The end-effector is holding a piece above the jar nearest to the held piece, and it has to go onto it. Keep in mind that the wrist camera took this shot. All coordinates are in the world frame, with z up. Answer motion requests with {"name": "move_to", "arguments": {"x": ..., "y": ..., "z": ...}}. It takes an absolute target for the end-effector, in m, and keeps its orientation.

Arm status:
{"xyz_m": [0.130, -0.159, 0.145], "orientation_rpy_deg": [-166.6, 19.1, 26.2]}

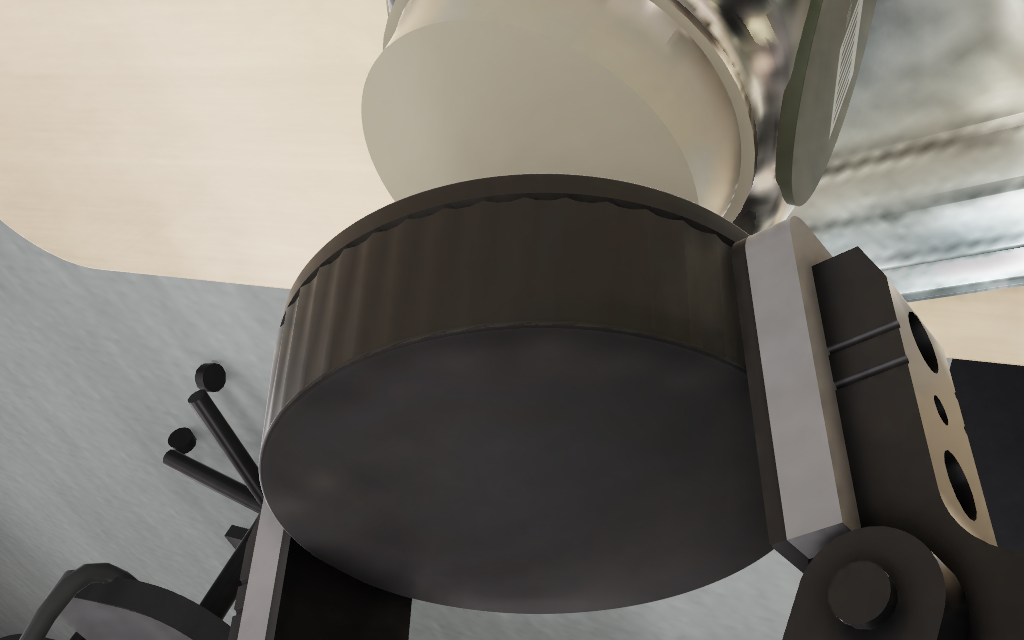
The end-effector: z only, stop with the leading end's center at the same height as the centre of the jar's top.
{"name": "move_to", "arguments": {"x": 0.130, "y": -0.159, "z": 0.110}}
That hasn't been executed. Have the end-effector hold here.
{"name": "move_to", "arguments": {"x": 0.130, "y": -0.159, "z": 0.145}}
